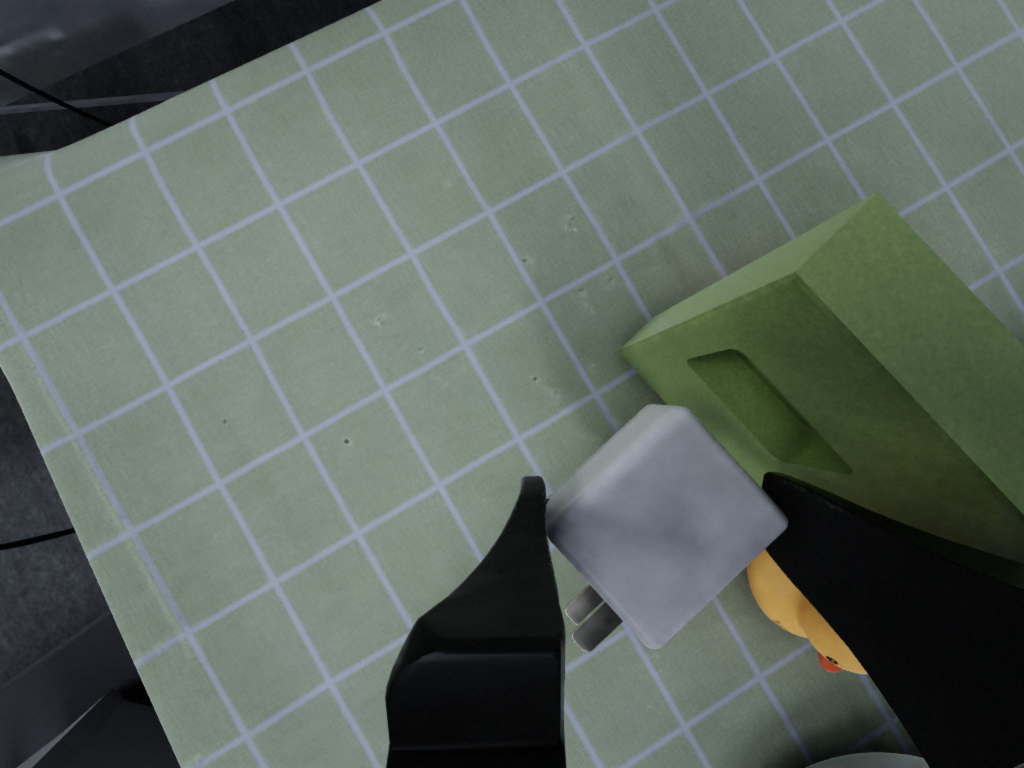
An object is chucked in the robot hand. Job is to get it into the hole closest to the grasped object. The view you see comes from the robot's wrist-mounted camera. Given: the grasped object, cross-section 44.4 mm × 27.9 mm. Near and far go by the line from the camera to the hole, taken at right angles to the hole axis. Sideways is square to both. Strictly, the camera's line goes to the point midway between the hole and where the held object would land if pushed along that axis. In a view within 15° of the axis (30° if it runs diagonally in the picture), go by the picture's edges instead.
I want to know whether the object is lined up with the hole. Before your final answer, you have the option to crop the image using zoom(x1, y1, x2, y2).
zoom(494, 220, 1024, 750)
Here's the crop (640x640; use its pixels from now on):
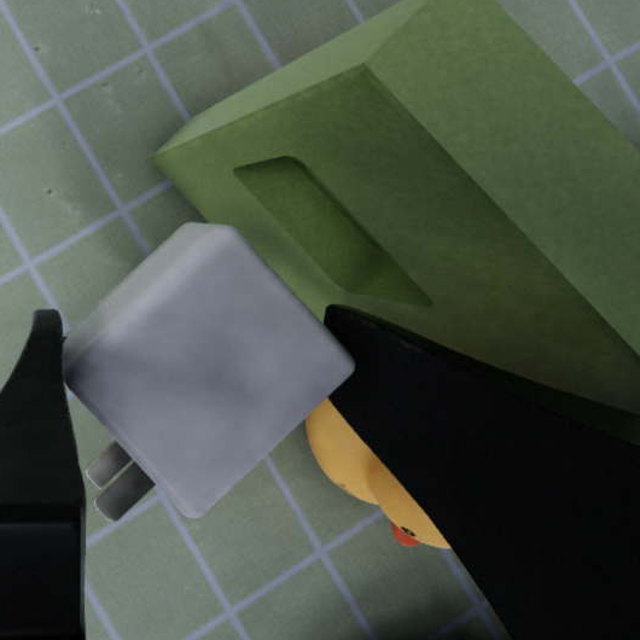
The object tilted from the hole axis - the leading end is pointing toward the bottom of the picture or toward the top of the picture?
down
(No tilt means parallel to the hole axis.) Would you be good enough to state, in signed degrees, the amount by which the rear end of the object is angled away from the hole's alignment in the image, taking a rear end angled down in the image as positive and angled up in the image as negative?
-2°
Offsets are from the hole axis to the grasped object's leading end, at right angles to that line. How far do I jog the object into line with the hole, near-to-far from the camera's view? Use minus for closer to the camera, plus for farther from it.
-4 mm
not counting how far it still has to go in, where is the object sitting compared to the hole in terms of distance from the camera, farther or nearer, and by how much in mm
farther, 4 mm
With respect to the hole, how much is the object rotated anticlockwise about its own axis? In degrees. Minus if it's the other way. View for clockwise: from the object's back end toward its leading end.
0
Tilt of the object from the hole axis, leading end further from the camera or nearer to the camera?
nearer
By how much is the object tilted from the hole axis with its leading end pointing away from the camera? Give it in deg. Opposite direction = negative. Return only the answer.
-2
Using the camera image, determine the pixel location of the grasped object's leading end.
[268, 282]
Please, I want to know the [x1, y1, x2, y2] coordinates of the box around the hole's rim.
[228, 153, 441, 310]
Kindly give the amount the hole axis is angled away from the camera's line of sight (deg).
66°
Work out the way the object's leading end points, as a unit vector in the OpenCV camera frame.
[0.74, -0.67, 0.03]
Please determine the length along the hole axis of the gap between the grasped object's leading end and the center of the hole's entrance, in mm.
17 mm
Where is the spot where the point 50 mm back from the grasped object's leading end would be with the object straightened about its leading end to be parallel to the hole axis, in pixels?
[124, 424]
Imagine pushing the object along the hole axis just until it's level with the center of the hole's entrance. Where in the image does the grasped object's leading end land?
[316, 235]
